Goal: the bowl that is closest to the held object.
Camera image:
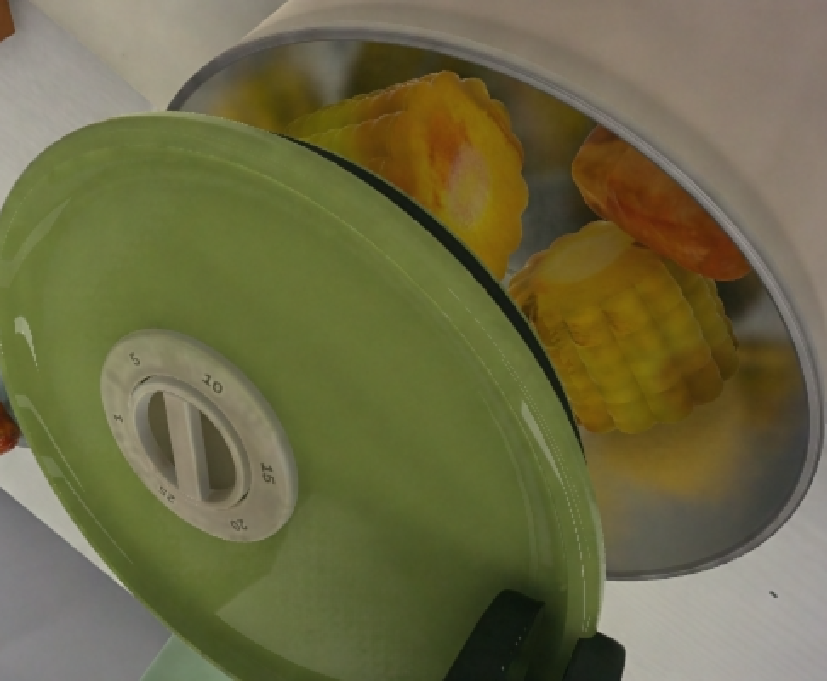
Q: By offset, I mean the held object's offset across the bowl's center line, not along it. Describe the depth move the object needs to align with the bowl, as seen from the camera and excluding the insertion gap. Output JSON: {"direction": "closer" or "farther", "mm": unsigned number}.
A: {"direction": "closer", "mm": 17.5}
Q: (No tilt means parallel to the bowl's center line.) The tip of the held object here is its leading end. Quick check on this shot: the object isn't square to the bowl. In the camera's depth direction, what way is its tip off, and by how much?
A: Away from the camera, 13°
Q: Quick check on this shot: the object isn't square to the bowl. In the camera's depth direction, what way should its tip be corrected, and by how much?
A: Toward the camera, 13°
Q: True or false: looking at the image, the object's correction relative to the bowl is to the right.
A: True
